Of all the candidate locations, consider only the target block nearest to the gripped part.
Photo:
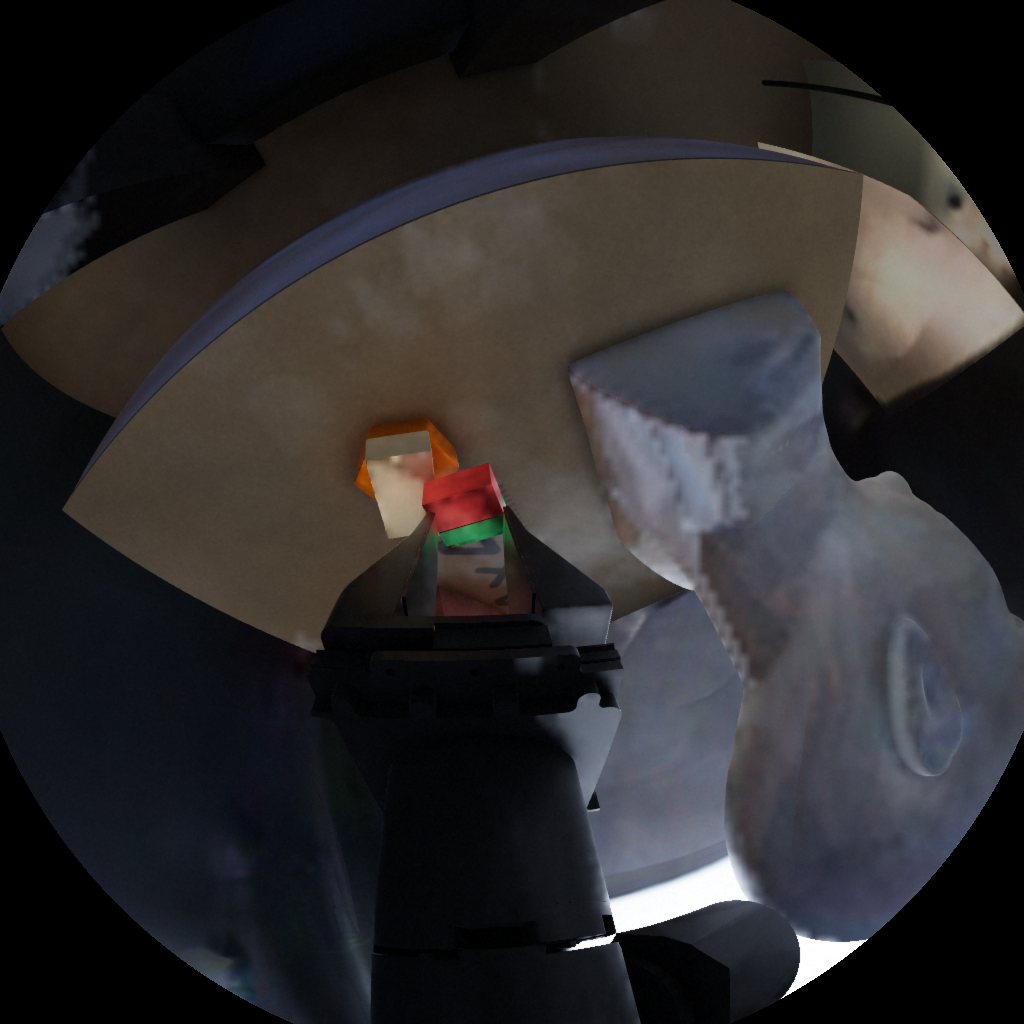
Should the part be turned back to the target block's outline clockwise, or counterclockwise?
clockwise

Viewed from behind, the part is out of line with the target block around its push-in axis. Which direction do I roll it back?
Clockwise

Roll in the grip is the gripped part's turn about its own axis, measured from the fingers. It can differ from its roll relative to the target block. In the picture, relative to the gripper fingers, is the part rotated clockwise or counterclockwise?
It's rotated counterclockwise.

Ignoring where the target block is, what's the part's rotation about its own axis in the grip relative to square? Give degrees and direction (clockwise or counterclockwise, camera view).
18° counterclockwise

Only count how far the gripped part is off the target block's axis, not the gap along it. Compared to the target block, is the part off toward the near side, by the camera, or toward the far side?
Toward the near side, 2.2 mm.

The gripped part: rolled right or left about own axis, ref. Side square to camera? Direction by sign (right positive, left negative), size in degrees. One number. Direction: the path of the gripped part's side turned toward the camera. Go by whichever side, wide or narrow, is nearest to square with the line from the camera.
-18

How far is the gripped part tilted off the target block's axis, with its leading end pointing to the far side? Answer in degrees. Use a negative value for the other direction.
10

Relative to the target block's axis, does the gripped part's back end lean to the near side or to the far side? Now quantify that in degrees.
10 degrees to the near side
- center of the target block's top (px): (406, 500)
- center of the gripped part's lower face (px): (466, 494)
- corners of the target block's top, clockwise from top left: (364, 460), (432, 450), (441, 531), (388, 540)
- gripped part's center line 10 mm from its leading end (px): (466, 508)
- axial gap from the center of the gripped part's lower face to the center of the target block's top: 4.6 mm
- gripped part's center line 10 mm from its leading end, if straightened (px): (469, 510)
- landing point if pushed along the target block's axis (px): (464, 487)
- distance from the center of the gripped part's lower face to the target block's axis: 28.2 mm
